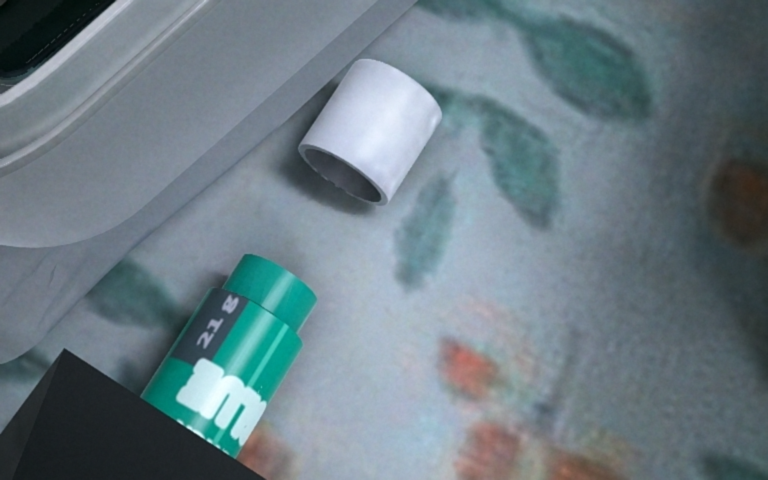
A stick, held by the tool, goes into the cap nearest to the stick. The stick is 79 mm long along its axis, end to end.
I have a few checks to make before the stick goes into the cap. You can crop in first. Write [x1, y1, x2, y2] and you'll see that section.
[0, 20, 410, 430]
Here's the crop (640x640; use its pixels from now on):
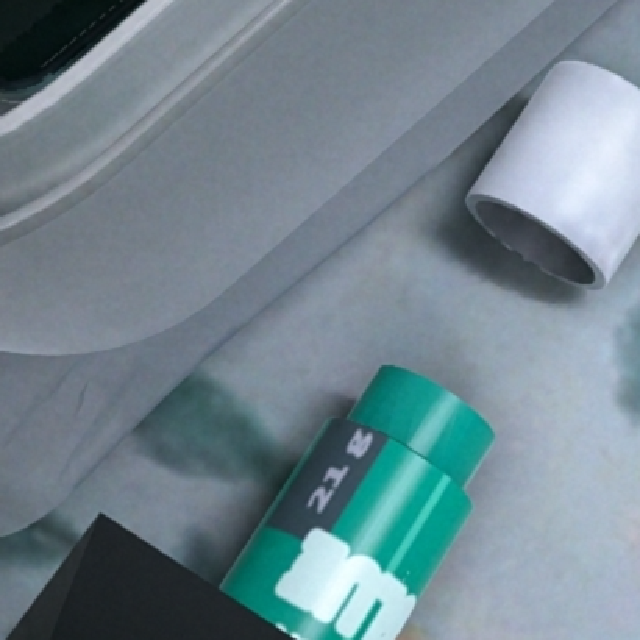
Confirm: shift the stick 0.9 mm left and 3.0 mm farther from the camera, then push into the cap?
No. Swing the stick's tail end 6° farther from the camera, pivoting on its leading end. Then make that move, and push it straight in.
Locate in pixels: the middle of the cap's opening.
[535, 243]
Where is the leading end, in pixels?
[437, 404]
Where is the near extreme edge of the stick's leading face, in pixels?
[447, 388]
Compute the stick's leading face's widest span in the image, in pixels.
137 px
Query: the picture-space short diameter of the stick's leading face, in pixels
35 px
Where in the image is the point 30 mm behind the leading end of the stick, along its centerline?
[324, 584]
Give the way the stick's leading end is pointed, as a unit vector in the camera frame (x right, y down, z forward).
[0.49, -0.81, 0.32]
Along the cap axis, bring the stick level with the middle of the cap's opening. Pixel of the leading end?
[542, 241]
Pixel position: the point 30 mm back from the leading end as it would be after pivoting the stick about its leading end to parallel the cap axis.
[319, 584]
